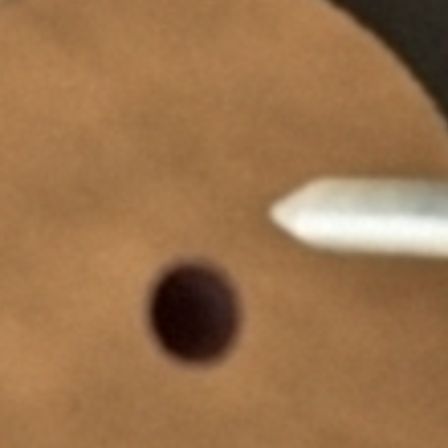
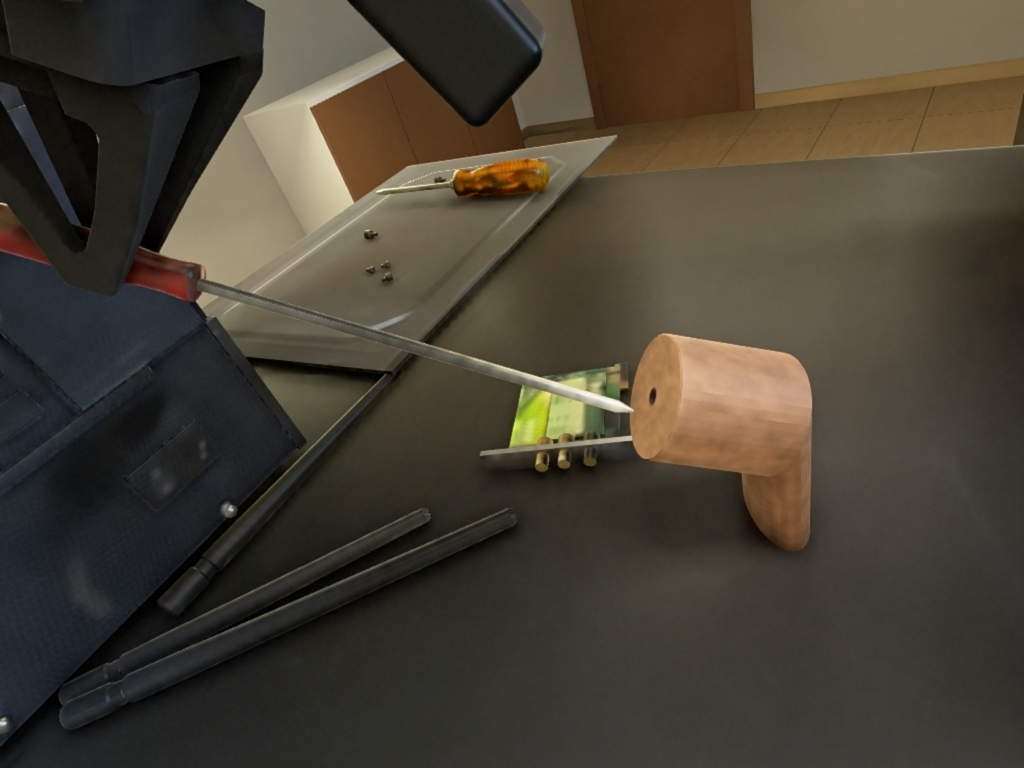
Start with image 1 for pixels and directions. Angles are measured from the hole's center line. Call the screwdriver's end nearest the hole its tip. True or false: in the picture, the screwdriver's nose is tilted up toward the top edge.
True

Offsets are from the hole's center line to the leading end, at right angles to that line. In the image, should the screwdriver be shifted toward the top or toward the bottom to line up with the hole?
Toward the bottom

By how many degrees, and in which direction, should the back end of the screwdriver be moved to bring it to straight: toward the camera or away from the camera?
2.9°, away from the camera

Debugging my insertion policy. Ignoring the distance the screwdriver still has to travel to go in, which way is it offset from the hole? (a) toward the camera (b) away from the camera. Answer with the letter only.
b

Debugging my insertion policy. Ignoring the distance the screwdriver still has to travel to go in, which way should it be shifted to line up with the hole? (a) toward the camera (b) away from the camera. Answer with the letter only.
a

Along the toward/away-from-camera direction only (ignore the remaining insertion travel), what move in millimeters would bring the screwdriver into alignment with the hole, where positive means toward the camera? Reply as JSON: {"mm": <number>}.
{"mm": 3.8}
